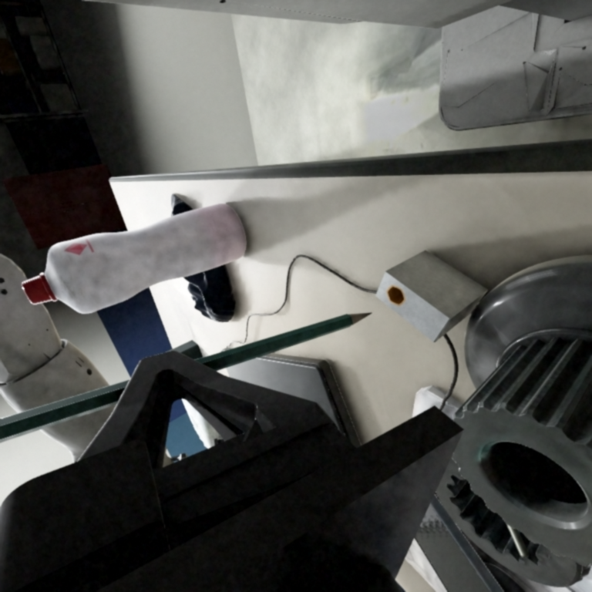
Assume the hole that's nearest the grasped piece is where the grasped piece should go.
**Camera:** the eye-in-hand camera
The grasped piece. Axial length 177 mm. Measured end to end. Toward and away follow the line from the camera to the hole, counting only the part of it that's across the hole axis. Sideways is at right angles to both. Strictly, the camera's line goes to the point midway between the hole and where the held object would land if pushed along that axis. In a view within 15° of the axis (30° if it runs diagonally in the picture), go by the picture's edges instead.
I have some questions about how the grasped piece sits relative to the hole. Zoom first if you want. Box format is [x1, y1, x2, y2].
[330, 220, 470, 360]
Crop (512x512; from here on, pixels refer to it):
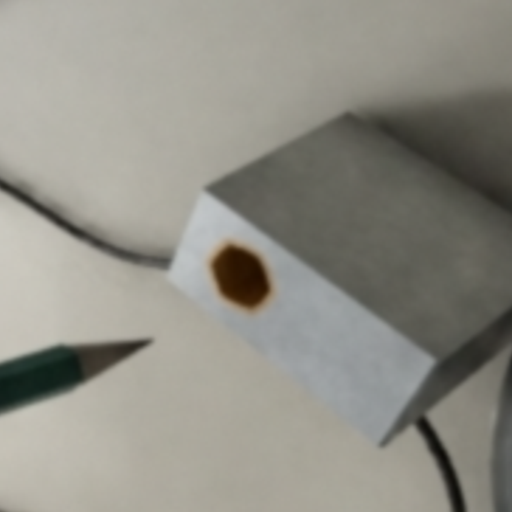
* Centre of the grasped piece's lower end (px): (154, 339)
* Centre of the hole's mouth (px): (240, 276)
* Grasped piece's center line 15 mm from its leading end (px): (83, 362)
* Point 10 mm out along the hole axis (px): (205, 298)
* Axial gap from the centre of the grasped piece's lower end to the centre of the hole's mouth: 32 mm
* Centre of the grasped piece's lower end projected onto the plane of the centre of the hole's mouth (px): (275, 265)
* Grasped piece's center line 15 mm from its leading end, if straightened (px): (90, 379)
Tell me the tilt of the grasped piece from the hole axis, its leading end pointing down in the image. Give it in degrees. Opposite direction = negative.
10
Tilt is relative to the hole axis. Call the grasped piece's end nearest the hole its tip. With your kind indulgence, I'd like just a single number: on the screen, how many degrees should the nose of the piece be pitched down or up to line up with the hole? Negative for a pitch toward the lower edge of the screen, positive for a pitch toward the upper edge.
+10°
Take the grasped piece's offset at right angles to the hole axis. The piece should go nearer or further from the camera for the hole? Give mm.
Further, 8 mm.
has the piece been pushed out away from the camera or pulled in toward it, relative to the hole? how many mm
pulled in toward the camera, 8 mm
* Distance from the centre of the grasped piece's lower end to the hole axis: 8 mm
